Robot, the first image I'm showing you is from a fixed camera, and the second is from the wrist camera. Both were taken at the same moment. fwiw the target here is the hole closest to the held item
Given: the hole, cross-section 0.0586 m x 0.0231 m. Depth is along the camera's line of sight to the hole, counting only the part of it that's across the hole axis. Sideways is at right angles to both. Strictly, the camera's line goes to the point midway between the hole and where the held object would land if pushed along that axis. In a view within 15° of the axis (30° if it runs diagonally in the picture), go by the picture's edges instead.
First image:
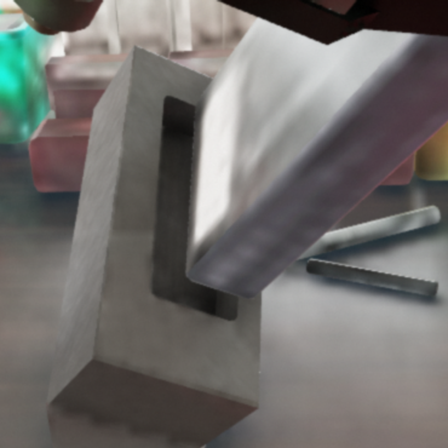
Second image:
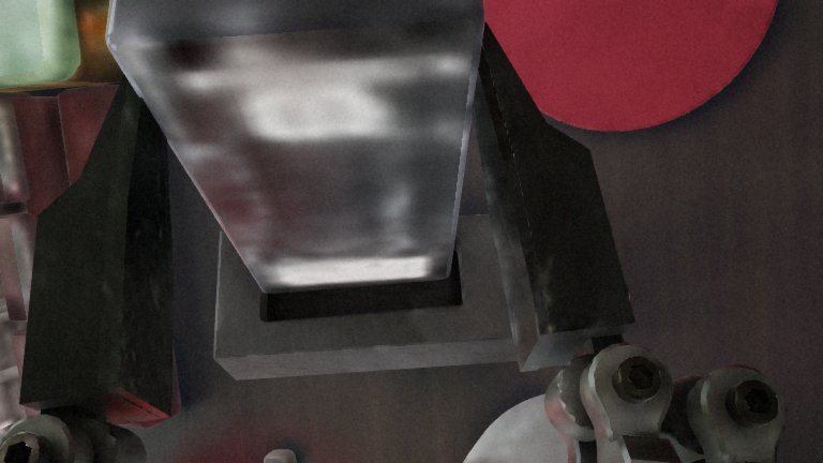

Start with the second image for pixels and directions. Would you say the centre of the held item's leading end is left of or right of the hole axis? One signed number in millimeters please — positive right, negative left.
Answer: -0.7

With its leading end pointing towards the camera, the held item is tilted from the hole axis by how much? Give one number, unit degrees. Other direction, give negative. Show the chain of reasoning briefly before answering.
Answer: Leading end at (356, 260)
50 mm back along its center line: (338, 180)
If it were straight, that would be at (338, 176)
The difference has a component of 4.3 px closer to the camera
At about 3.91 px/mm, that's 4.3 / 3.91 = 1.1 mm
Its back end leans asin(1.1 / 50) = 1° that way, so its leading end points farther from the camera
Final answer: -1

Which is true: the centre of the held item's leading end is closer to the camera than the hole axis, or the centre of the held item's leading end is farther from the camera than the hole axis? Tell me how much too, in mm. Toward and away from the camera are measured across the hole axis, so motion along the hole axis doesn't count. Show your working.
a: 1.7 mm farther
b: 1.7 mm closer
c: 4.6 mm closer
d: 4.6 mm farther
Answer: The second image: leading end at (356, 260), hole at (361, 277)
The first image: leading end at (220, 199), hole at (198, 202)
Let g be the gap along the axis, d the offset away from the second image's camera, and s the offset to the right in the second image
s ≈ -0.7 mm
In the second image it looks 5.1 mm out along the axis: 0.36 g + 0.93 d = 5.1
In the first image it looks 3.9 mm out along the axis: 0.7 g + 0.43 d - 0.56 s = 3.9
Solving: g = 2.2 mm, d = 4.6 mm
Final answer: d

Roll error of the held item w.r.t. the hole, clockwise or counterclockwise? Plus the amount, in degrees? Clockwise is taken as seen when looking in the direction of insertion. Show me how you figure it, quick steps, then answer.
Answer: Across its leading end, its midline runs from (265, 266) to (446, 255)
Matched to the hole, that would run from (265, 266) to (446, 255)
So it's rolled about 0°
Final answer: 0 degrees

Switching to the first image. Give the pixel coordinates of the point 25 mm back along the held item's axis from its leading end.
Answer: (274, 136)

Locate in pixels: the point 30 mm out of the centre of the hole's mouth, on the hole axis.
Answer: (266, 126)

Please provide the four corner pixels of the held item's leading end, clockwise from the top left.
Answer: (193, 104), (255, 128), (249, 304), (178, 281)

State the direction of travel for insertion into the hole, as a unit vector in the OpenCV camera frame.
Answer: [-0.45, 0.45, 0.77]

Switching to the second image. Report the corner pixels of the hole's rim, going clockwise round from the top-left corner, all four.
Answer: (261, 247), (459, 234), (466, 308), (259, 322)

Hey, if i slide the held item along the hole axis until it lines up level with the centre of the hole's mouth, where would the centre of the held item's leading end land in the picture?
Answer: (356, 263)

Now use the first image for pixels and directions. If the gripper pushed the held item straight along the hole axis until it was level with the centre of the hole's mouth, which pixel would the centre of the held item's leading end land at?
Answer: (215, 203)
